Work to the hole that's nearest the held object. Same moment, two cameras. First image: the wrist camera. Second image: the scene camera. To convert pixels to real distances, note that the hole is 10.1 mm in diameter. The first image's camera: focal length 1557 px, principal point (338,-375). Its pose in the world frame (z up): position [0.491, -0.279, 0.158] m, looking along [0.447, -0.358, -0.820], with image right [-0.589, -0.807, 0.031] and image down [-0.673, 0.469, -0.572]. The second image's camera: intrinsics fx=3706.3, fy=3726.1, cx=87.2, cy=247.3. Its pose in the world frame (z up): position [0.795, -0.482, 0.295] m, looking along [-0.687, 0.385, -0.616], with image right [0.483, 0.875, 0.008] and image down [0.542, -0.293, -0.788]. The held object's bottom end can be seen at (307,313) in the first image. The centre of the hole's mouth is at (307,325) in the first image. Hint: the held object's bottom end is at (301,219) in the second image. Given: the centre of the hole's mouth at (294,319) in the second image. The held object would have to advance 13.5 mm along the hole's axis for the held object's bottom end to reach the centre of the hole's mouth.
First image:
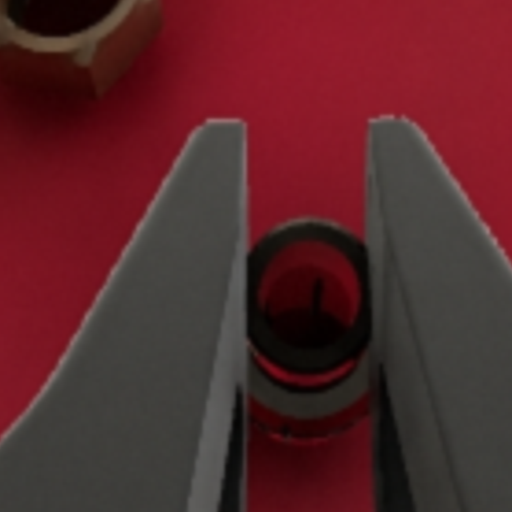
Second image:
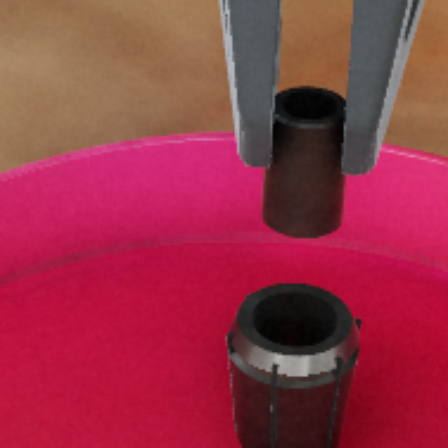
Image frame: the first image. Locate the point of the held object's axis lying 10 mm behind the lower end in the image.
(308,301)

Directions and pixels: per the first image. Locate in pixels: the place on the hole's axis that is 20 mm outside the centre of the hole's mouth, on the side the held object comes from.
(311,267)

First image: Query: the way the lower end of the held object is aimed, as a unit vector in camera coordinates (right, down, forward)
[-0.02, 0.47, 0.88]

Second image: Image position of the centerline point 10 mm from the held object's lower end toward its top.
(307,143)

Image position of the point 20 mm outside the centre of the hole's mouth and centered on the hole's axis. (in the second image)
(302,182)

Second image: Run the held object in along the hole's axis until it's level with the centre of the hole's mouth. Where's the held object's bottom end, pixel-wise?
(297,310)

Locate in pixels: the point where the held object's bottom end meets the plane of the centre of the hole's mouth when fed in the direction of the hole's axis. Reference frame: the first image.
(305,348)

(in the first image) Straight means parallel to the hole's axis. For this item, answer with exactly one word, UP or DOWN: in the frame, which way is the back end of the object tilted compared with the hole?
DOWN

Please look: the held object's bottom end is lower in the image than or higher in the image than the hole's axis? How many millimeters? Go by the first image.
lower, 2 mm

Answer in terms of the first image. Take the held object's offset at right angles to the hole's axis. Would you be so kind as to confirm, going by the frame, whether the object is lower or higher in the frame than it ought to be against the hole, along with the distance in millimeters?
Lower, 2 mm
